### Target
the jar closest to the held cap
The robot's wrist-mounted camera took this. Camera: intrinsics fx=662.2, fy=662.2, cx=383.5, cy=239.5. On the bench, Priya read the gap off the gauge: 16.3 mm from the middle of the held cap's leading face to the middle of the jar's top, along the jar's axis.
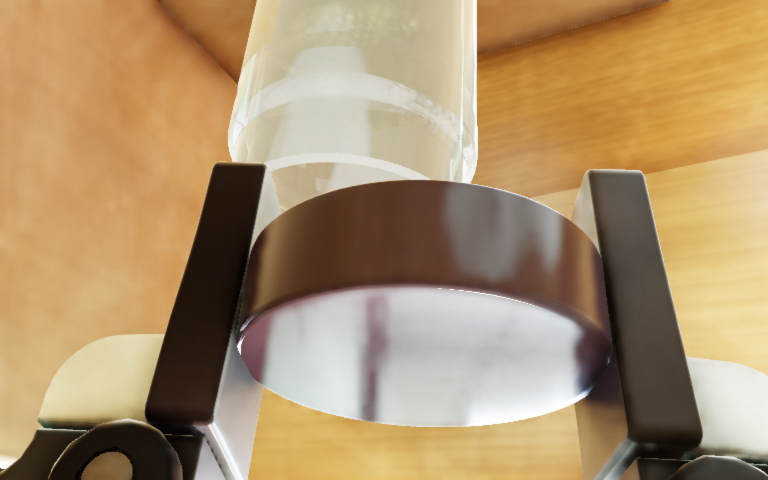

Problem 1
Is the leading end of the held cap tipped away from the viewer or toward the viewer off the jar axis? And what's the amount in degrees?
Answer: 4° away
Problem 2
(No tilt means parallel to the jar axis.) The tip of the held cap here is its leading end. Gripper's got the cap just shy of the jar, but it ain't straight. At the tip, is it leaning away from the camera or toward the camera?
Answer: Away
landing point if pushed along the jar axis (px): (426, 177)
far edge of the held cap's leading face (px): (410, 350)
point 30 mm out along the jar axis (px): (327, 412)
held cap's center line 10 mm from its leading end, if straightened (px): (420, 358)
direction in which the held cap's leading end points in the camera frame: [0.06, -0.84, 0.54]
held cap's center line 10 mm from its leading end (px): (420, 356)
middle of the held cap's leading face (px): (422, 283)
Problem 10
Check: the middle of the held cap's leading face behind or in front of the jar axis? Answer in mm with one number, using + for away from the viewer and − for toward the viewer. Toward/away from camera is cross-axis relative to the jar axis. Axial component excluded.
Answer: -15.4
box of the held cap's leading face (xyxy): [250, 178, 602, 351]
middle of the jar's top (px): (345, 225)
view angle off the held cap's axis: 61°
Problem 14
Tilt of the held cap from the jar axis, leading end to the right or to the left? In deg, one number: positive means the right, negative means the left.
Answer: 0
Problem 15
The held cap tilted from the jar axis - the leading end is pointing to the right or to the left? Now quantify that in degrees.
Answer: 0°
